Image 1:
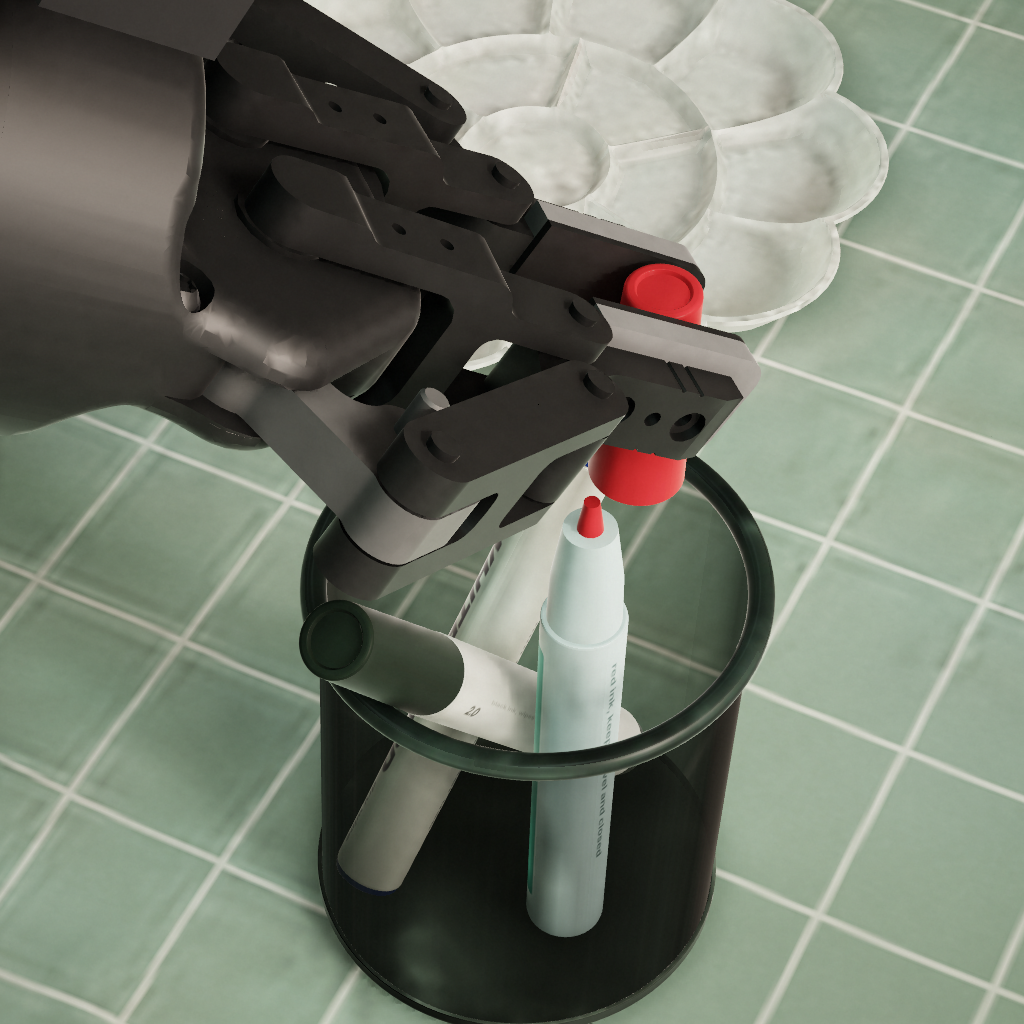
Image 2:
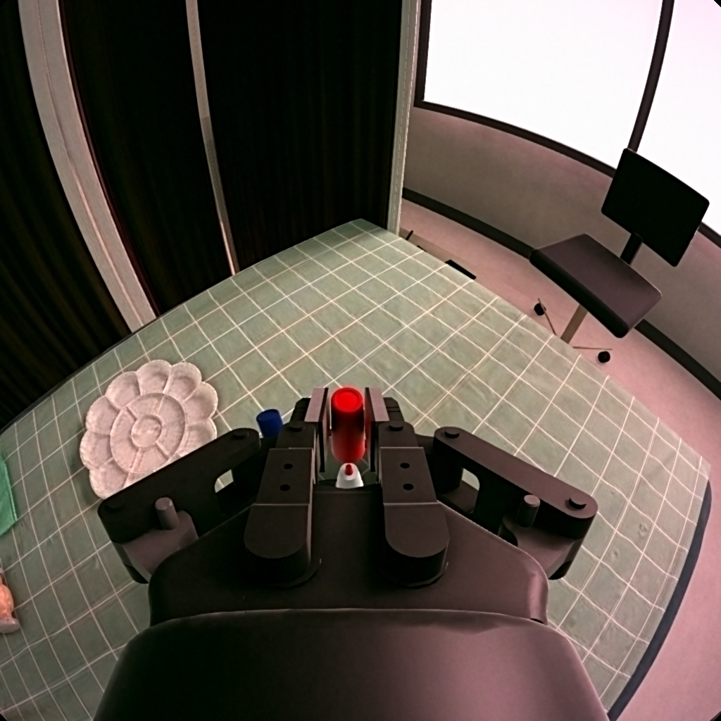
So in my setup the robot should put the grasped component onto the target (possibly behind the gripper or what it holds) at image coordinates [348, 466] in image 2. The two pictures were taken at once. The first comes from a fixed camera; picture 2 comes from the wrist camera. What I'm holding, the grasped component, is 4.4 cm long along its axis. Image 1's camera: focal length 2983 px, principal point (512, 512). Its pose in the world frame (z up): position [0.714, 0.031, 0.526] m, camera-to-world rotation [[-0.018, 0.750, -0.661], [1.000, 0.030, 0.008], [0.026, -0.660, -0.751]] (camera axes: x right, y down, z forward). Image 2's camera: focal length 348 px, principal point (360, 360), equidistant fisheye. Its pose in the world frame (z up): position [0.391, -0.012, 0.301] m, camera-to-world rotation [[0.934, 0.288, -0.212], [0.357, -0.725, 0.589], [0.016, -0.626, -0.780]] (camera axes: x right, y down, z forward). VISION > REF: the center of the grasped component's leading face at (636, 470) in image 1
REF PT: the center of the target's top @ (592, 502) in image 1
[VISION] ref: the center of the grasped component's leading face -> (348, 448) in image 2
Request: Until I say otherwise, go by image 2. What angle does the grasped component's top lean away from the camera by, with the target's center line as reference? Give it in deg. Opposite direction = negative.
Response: 3

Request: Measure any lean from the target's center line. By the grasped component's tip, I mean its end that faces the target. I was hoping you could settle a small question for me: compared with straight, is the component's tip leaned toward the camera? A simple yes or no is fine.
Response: Yes

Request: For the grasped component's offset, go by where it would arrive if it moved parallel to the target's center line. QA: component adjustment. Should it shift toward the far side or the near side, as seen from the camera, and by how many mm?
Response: Near side, 8.2 mm
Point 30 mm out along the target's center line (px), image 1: (600, 384)
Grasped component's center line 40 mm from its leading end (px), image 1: (661, 307)
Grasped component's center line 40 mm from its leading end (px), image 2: (347, 405)
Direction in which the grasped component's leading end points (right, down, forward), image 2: [-0.02, 0.66, 0.75]
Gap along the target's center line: 5.1 mm
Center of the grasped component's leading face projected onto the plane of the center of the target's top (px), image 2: (348, 452)
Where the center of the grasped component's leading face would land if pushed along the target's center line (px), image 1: (634, 489)
